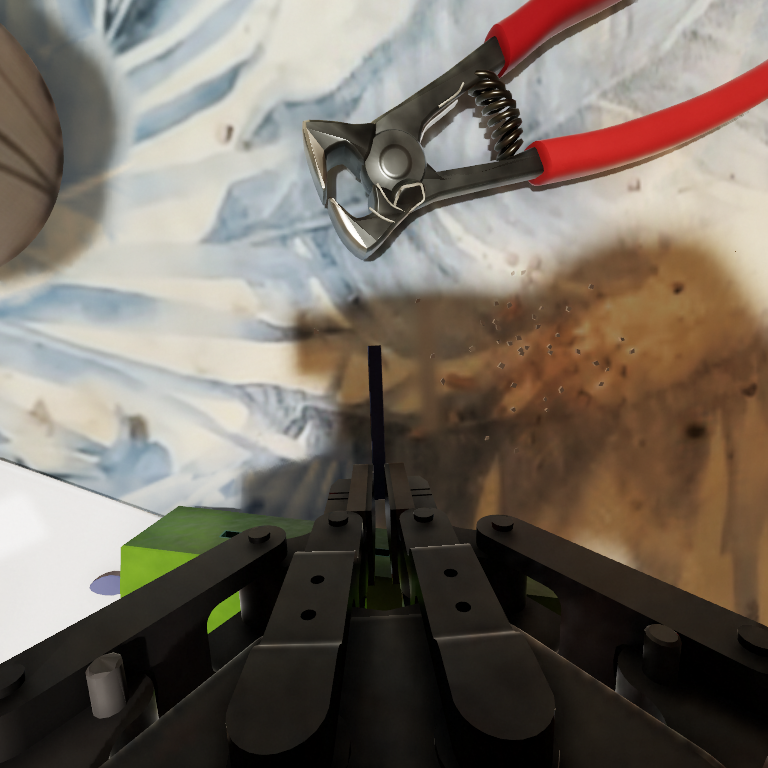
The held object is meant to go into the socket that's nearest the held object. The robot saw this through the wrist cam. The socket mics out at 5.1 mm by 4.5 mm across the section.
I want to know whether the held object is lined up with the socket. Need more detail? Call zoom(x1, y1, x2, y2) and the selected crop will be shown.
zoom(260, 410, 470, 620)
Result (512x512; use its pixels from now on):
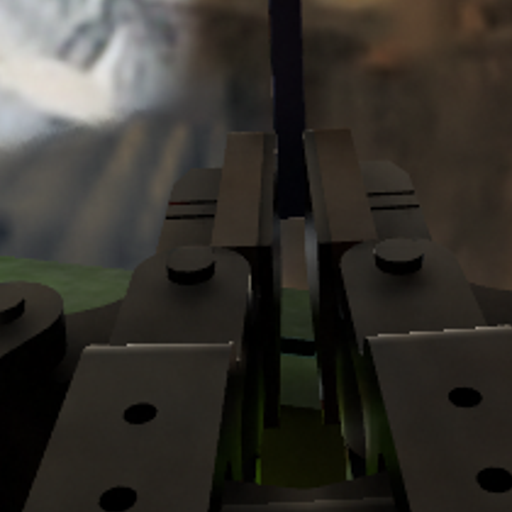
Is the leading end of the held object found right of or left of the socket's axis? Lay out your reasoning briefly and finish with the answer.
Leading end at (293, 215), socket at (297, 347)
Gap along the axis ≈ 19.6 mm
Pushed straight in, it lands at (283, 347)
Its miss has a component of 14.4 px left
Scale that way ≈ 7.02 px/mm
Offset = 14.4 / 7.02 = 2.1 mm
Answer: Left
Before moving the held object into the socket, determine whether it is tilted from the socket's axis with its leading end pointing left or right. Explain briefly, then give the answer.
Leading end at (293, 215)
20 mm back along its center line: (287, 74)
If it were straight, that would be at (303, 76)
The difference has a component of 16.4 px left
At about 7.23 px/mm, that's 16.4 / 7.23 = 2.3 mm
Its rear end leans asin(2.3 / 20) = 7° that way, so its leading end points right
Answer: Right
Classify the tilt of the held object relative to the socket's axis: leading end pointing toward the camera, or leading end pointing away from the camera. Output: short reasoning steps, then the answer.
Leading end at (293, 215)
20 mm back along its center line: (287, 74)
If it were straight, that would be at (303, 76)
The difference has a component of 1.6 px away from the camera
At about 1.8 px/mm, that's 1.6 / 1.8 = 0.9 mm
Its rear end leans asin(0.9 / 20) = 3° that way, so its leading end points toward the camera
Answer: Toward
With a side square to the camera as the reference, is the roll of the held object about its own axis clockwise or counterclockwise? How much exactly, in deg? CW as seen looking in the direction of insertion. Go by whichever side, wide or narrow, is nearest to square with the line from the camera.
Unclear from this view: probably between 26° clockwise and 10° counterclockwise. A closer look or another angle would help.
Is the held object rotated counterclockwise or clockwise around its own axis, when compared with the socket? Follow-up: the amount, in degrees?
Hard to tell from this view: probably between 11° clockwise and 25° counterclockwise. A closer look or another angle would help.
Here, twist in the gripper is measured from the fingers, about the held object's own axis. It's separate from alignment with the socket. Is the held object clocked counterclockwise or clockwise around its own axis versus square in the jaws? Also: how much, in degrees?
Can't tell exactly from this view: probably between 24° clockwise and 13° counterclockwise. A closer look or another angle would help.
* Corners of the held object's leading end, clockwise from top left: (276, 211), (307, 209), (309, 218), (278, 220)
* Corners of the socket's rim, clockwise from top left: (281, 337), (316, 341), (314, 357), (277, 352)
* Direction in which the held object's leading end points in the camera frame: [0.04, 1.00, 0.07]
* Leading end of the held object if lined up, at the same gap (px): (307, 215)
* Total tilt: 7°
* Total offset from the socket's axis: 2.1 mm
